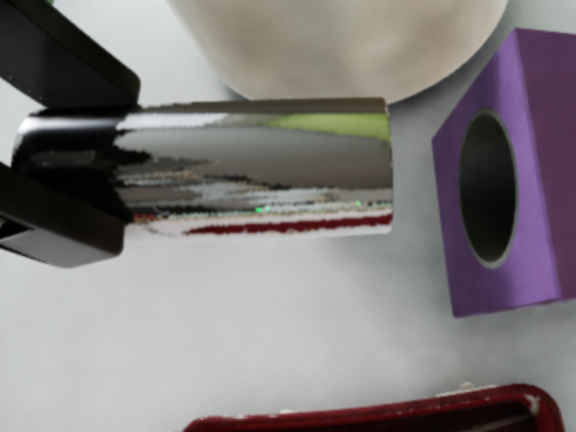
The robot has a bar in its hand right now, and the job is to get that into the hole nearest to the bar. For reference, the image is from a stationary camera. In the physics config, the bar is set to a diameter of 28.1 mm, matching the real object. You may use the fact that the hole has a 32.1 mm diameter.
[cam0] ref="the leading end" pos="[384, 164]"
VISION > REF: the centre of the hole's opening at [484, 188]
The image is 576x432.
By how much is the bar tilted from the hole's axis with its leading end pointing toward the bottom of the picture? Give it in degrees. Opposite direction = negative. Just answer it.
-2
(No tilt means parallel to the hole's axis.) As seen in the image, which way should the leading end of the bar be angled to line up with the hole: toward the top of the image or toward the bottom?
bottom
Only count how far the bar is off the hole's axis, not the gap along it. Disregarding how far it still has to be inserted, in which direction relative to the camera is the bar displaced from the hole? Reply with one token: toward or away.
away
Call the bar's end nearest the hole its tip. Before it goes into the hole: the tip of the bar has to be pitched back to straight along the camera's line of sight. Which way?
Away from the lens
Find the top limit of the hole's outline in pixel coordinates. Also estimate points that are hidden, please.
[482, 113]
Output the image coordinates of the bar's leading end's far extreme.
[378, 166]
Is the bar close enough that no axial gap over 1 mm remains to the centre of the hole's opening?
no
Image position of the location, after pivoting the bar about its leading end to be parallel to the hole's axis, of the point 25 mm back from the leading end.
[264, 166]
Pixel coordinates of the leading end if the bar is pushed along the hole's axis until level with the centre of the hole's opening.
[478, 163]
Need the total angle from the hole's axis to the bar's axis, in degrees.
5
